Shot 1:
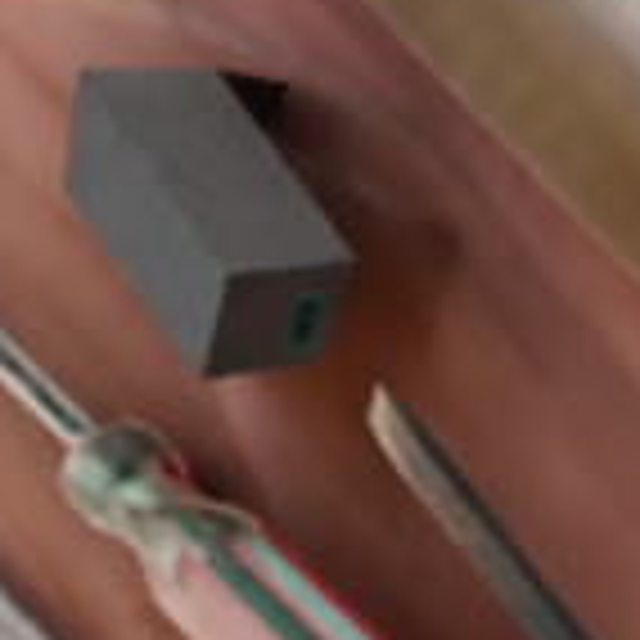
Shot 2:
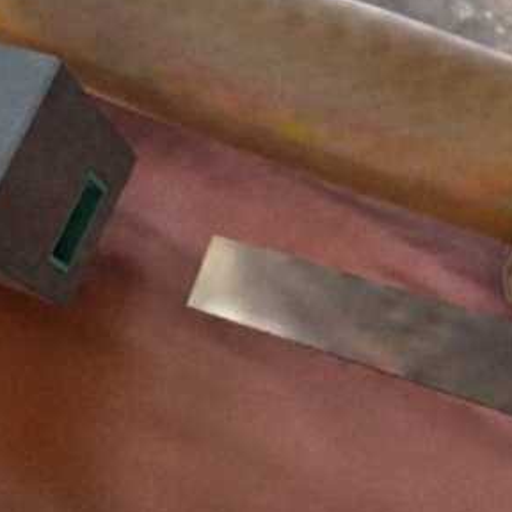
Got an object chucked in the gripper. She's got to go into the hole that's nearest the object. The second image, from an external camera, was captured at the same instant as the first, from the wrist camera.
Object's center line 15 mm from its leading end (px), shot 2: [326, 310]
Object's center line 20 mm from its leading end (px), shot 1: [453, 501]
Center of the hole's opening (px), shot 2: [78, 222]
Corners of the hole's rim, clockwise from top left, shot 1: [298, 300], [323, 297], [307, 345], [283, 348]
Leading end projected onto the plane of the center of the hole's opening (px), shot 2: [86, 232]
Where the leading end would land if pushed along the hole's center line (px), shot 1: [317, 322]
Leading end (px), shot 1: [374, 401]
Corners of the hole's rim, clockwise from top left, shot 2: [88, 177], [104, 192], [68, 266], [51, 254]
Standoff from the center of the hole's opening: 15.6 mm
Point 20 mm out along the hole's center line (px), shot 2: [231, 272]
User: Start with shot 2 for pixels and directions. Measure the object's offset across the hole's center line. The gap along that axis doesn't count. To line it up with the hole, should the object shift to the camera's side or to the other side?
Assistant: the camera's side
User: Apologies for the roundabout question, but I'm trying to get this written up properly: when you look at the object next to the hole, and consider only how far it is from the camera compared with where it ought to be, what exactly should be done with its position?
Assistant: Move it closer to the camera
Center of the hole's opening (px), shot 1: [303, 323]
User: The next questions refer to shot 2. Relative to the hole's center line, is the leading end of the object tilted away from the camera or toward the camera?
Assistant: Toward
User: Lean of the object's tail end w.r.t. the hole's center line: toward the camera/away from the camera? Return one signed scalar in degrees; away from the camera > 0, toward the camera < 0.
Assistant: 1.5
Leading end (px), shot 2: [200, 270]
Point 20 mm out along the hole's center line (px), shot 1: [377, 425]
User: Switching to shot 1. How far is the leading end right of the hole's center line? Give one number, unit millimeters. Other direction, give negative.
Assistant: 1.7
